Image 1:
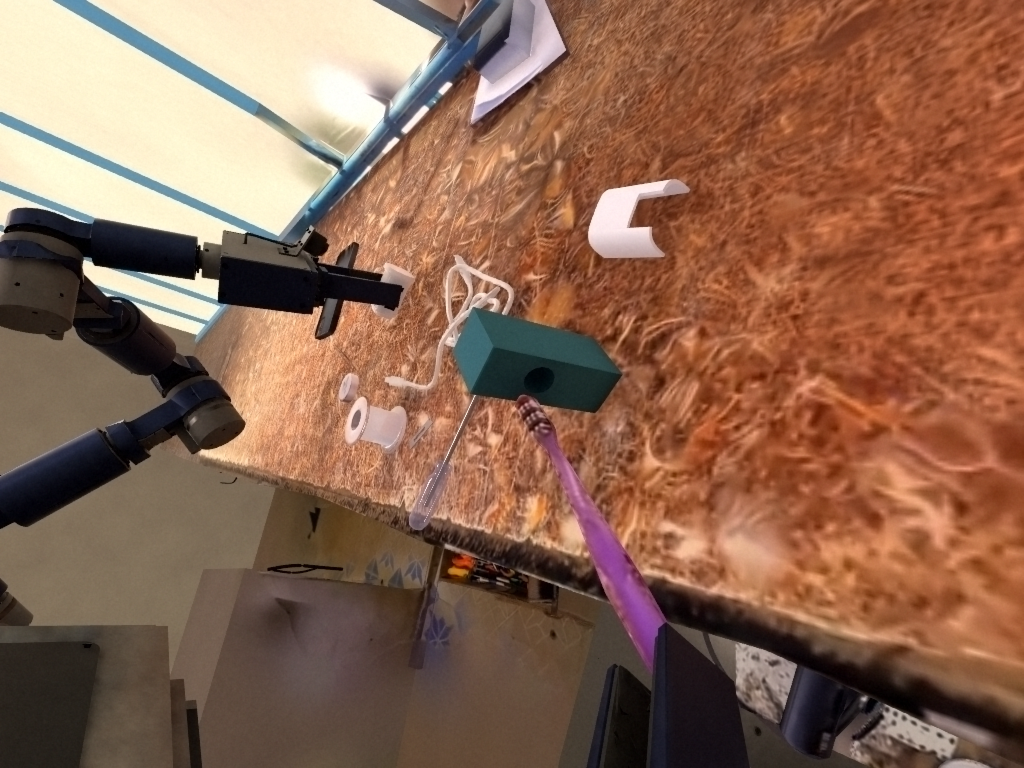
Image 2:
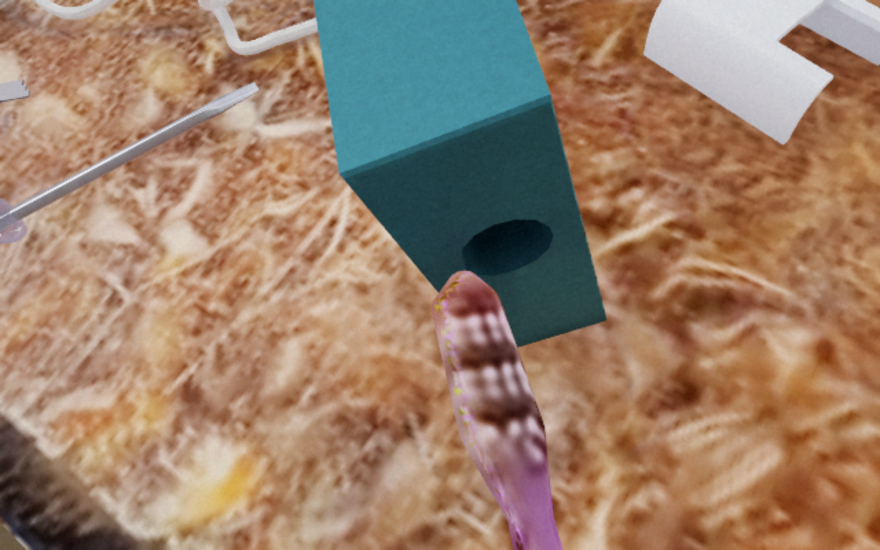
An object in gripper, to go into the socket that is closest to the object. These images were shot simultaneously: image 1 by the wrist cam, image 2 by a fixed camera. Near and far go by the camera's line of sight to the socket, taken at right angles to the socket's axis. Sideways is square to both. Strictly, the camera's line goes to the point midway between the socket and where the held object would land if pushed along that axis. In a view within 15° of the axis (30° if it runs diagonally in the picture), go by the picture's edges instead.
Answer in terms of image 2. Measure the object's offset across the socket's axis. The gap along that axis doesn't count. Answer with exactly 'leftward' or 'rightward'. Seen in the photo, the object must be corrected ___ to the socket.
rightward
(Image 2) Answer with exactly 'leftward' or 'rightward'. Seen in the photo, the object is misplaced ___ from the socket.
leftward
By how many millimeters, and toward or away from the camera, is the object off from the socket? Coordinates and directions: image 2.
8.2 mm toward the camera.
